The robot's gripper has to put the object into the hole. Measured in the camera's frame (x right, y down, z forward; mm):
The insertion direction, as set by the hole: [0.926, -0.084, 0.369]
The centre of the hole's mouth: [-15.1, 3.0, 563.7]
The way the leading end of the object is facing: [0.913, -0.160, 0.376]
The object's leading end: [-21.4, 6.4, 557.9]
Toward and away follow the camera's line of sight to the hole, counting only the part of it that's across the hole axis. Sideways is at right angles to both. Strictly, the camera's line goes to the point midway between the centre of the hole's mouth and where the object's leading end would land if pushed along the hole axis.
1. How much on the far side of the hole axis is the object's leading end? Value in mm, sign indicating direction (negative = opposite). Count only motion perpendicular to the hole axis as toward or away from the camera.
-2.9

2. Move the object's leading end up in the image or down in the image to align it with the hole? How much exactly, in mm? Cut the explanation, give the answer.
up, 2.9 mm

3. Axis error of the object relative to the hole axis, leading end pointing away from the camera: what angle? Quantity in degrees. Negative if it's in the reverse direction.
0

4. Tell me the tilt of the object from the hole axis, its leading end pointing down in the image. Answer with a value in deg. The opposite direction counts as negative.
-4
